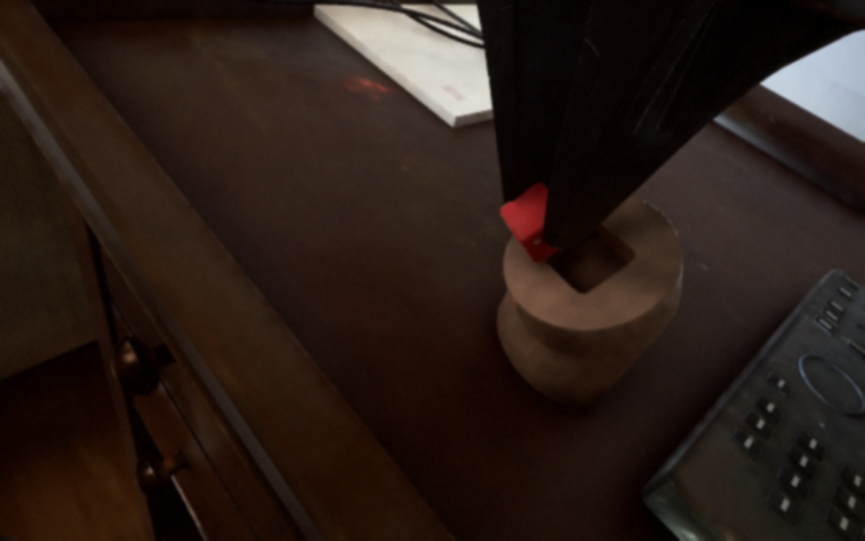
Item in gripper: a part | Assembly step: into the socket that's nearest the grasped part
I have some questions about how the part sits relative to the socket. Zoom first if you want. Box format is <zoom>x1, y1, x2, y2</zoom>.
<zoom>360, 80, 680, 400</zoom>
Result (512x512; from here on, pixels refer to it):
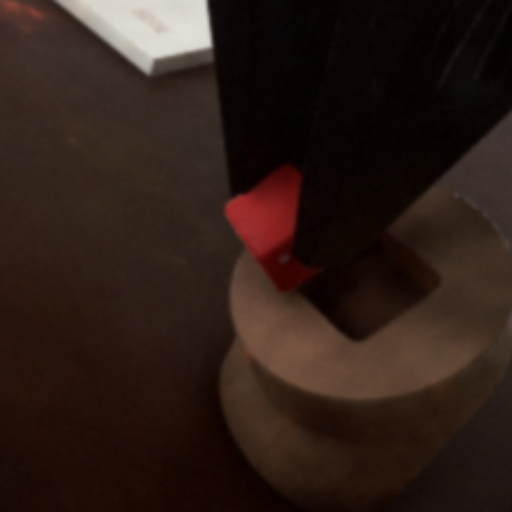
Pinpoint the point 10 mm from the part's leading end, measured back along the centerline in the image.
[280, 220]
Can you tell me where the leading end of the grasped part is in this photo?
[298, 249]
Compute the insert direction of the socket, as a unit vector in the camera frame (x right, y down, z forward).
[0.33, 0.57, 0.75]
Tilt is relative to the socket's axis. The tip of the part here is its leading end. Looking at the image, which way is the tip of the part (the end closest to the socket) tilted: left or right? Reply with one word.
right
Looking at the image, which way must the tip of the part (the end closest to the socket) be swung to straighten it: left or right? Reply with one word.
left
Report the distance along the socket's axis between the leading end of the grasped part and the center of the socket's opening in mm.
2 mm
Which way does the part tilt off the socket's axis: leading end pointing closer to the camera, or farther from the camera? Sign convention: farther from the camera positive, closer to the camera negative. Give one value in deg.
6
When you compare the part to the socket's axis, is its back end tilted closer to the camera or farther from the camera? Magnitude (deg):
closer, 6 degrees
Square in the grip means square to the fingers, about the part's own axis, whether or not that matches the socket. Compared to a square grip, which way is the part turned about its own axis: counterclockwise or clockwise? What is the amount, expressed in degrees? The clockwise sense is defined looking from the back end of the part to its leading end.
clockwise, 11 degrees
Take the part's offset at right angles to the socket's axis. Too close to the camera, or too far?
Too far.
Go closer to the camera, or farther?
Closer.
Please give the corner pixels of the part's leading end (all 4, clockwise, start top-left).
[247, 245], [313, 201], [352, 253], [282, 299]
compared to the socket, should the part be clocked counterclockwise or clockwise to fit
counterclockwise
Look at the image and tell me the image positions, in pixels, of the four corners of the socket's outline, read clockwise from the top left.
[285, 279], [371, 218], [449, 280], [355, 346]
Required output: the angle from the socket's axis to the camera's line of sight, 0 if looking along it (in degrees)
37 degrees
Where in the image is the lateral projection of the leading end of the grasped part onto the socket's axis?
[362, 273]
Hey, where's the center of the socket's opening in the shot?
[364, 279]
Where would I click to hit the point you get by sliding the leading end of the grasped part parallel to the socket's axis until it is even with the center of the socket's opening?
[299, 255]
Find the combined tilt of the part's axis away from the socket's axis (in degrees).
11 degrees
